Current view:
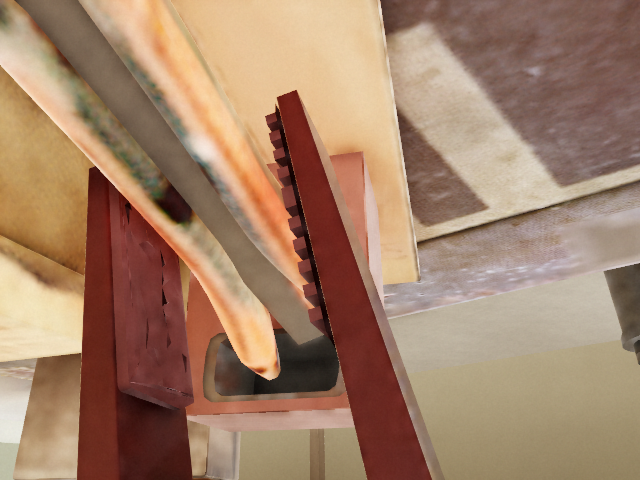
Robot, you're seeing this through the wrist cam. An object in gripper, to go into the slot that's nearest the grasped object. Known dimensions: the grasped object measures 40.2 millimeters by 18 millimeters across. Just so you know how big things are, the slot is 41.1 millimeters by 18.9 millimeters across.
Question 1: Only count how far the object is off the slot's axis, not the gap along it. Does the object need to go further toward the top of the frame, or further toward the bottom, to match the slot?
Further toward the bottom

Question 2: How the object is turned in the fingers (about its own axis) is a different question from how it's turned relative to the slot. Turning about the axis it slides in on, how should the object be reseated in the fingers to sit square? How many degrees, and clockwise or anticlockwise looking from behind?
7 degrees clockwise

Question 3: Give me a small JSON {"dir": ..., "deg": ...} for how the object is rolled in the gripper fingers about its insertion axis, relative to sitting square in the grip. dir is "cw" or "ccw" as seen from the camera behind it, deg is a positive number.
{"dir": "ccw", "deg": 7}

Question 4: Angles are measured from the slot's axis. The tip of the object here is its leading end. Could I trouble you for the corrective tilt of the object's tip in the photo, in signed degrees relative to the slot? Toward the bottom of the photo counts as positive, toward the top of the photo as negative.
-8°

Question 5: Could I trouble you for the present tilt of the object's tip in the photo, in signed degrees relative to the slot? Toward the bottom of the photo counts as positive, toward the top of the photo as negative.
+8°

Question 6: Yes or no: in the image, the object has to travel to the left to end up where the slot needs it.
Yes

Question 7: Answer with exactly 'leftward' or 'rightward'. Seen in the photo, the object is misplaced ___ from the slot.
rightward

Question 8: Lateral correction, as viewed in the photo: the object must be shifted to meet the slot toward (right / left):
Left

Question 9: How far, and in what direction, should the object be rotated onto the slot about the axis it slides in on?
18 degrees clockwise

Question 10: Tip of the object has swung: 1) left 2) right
2
